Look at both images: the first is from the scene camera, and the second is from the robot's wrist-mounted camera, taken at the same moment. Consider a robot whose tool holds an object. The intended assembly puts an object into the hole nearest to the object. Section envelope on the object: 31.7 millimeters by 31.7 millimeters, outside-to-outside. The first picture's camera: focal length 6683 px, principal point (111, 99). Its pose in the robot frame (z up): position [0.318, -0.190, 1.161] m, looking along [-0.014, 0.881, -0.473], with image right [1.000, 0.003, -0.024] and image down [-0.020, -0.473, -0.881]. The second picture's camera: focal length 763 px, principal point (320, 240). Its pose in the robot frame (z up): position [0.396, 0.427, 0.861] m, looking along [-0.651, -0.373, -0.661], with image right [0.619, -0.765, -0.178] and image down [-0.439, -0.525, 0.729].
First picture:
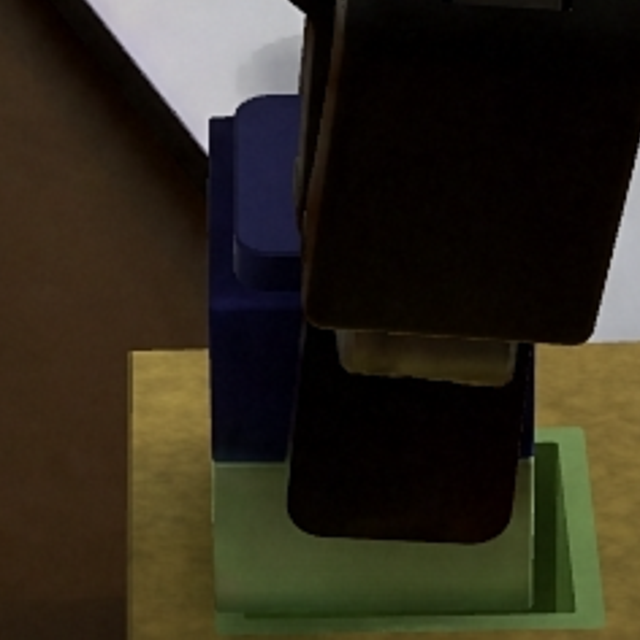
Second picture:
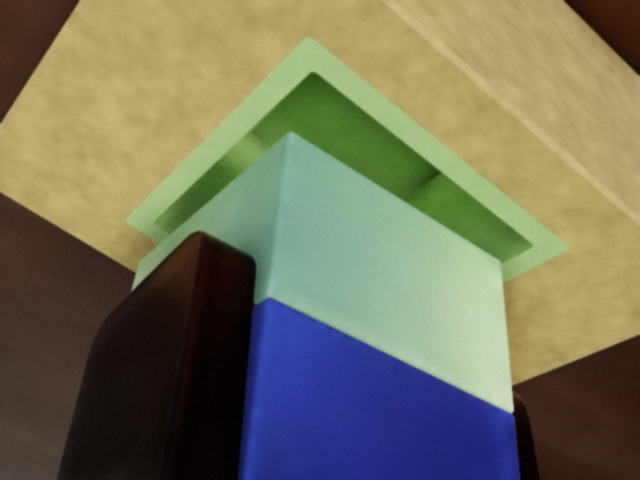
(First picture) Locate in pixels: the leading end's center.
(370, 511)

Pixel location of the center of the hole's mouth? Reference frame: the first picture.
(404, 528)

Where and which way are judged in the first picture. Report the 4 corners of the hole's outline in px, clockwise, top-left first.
(238, 447), (557, 441), (576, 613), (243, 619)

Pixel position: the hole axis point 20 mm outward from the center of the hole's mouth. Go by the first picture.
(403, 360)

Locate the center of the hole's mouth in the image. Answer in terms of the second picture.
(334, 233)

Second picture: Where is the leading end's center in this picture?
(314, 260)

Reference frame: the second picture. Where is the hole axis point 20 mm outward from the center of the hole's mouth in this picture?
(302, 373)

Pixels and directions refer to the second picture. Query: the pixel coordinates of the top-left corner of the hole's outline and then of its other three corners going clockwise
(152, 222), (312, 70), (535, 246), (348, 346)

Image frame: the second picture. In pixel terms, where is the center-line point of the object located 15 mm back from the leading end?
(304, 370)

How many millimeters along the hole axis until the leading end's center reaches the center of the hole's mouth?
2.3 mm

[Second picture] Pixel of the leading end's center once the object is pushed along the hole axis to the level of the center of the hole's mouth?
(318, 246)

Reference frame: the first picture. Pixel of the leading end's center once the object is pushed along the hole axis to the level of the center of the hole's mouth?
(370, 530)

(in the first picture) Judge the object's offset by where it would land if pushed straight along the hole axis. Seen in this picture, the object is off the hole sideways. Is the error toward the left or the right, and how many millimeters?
Toward the left, 3.4 mm

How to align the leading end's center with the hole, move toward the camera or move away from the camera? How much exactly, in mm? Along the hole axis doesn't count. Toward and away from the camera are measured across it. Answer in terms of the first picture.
0.3 mm away

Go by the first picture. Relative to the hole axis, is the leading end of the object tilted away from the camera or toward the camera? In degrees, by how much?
8° away

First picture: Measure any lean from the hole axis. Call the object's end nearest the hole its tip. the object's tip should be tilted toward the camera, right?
yes

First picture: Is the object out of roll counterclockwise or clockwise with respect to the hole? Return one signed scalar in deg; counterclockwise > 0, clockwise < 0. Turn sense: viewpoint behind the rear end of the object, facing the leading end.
-1
